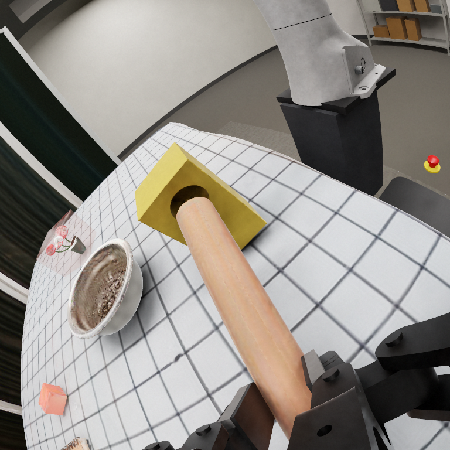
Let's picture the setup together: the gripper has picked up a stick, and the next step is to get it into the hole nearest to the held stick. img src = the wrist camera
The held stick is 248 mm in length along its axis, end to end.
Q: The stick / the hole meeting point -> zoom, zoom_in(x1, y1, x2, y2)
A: zoom_in(60, 90, 290, 320)
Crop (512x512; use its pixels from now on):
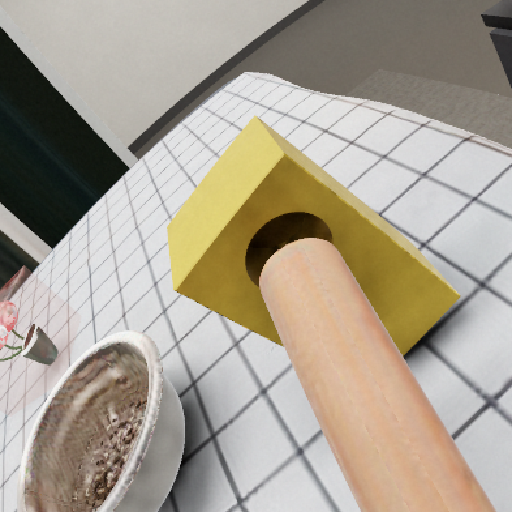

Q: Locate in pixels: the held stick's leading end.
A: [296, 267]

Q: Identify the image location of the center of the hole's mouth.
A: [289, 254]

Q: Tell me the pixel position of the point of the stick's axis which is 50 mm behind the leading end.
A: [364, 397]

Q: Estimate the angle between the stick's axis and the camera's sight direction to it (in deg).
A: 47.3 degrees

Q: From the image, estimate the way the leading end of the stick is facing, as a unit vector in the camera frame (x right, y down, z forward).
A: [-0.42, -0.70, 0.58]

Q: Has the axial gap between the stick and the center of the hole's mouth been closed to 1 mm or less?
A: no

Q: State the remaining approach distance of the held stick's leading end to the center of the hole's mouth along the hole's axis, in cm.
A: 1.82 cm

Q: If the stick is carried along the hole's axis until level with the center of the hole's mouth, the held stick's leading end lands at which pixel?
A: [282, 240]

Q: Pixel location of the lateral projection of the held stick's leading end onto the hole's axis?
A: [304, 281]

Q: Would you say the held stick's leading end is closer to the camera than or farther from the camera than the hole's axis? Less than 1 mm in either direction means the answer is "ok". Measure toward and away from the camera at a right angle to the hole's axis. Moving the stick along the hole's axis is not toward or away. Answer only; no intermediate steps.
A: closer

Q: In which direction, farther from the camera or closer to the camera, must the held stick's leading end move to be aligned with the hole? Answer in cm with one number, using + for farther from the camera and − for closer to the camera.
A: 0.64

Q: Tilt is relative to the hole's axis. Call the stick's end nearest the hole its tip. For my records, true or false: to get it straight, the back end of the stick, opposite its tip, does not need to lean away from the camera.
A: True
